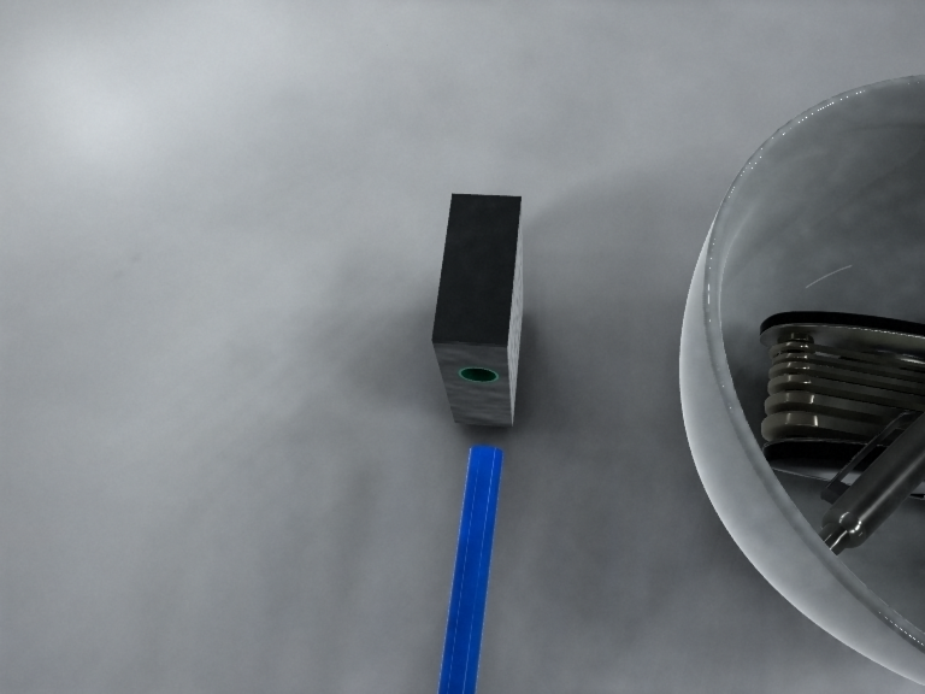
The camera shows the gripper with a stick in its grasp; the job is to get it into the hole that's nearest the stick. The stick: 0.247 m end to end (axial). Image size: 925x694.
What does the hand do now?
Move the stick 4 mm left and 3 mm farther from the camera. Then slide it straight in.
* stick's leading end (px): [486, 450]
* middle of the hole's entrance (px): [478, 374]
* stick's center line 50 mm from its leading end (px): [460, 675]
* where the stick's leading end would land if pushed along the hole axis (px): [494, 371]
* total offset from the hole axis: 5 mm
